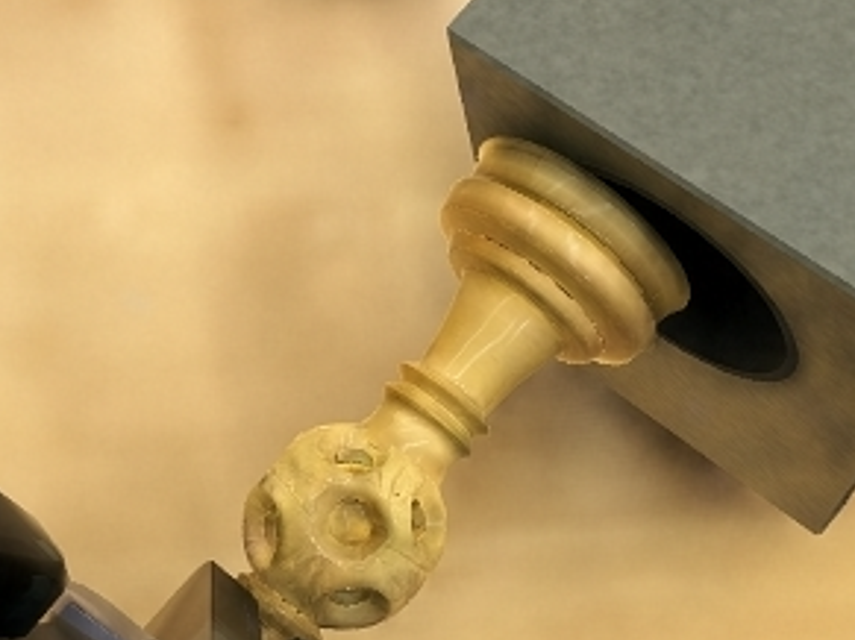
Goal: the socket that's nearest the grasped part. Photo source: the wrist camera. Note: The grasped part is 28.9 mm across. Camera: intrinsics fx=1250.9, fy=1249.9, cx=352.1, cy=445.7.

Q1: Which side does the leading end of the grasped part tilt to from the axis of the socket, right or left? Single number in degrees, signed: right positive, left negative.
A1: -1
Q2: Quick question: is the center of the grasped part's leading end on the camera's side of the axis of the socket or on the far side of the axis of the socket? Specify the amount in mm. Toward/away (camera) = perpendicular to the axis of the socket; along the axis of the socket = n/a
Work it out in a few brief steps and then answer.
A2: Leading end at [581, 227], socket at [659, 275]
Gap along the axis ≈ 0.9 mm
Pushed straight in, it lands at [586, 221]
Its miss has a component of 4.0 px away from the camera
Scale that way ≈ 3.08 px/mm
Offset = 4.0 / 3.08 = 1.3 mm
=> Far side, 1.3 mm
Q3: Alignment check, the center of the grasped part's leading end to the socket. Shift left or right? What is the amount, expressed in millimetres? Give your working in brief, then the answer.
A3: Leading end at [581, 227], socket at [659, 275]
Gap along the axis ≈ 0.9 mm
Pushed straight in, it lands at [586, 221]
Its miss has a component of 90.9 px left
Scale that way ≈ 9.02 px/mm
Offset = 90.9 / 9.02 = 10.1 mm
=> Right, 10.1 mm
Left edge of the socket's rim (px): [545, 182]
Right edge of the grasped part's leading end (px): [684, 307]
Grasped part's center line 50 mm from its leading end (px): [298, 577]
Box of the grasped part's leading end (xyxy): [479, 135, 689, 312]
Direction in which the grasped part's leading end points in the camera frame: [0.63, -0.77, 0.10]
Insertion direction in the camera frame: [0.65, -0.76, 0.08]
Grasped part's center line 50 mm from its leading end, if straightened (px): [289, 569]
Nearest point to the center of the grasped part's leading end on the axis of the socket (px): [654, 282]
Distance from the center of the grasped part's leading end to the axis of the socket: 10.2 mm
